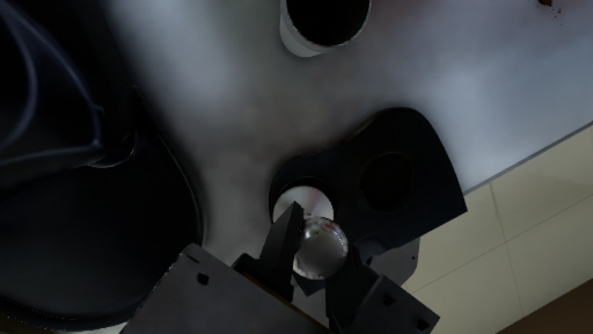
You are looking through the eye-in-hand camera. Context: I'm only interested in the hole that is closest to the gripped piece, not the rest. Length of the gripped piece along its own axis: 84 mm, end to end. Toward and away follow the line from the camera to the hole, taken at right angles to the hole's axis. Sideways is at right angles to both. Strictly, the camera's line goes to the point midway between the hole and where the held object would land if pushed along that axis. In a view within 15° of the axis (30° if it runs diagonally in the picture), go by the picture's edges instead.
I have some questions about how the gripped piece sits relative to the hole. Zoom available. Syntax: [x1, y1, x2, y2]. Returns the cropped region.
[170, 130, 370, 330]
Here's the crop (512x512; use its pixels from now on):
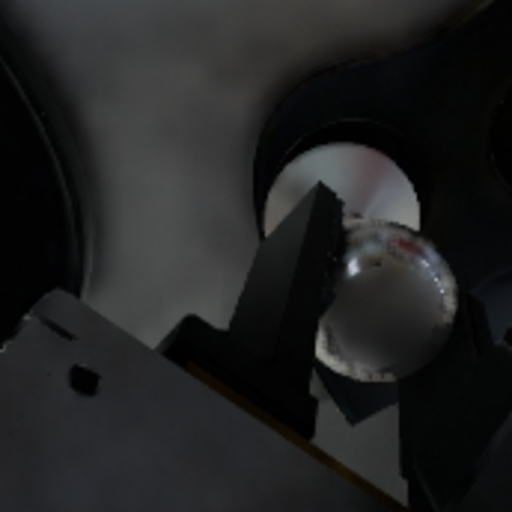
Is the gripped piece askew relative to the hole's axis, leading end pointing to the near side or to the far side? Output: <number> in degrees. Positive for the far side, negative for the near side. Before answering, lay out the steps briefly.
If it were straight, the gripped piece would be seen about 27° from end-on
It's seen about 19° from end-on
Its tail end leans 27 - 19 = 8° to the near side, so its leading end points to the far side
So: +8
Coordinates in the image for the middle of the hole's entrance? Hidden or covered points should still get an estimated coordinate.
x=351, y=200
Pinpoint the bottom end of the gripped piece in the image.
x=340, y=217
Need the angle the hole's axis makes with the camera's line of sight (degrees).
26°
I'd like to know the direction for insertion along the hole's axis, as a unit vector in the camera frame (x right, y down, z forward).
[-0.17, -0.24, 0.96]
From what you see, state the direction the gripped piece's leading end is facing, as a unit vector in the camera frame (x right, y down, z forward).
[-0.11, -0.12, 0.99]
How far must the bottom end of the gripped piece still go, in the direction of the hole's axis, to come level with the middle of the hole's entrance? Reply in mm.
Unclear at this size: probably 3 to 31 mm. A closer look would settle it.
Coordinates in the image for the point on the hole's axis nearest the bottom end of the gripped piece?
x=357, y=211
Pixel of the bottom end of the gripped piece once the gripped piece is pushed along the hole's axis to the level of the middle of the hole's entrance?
x=335, y=206
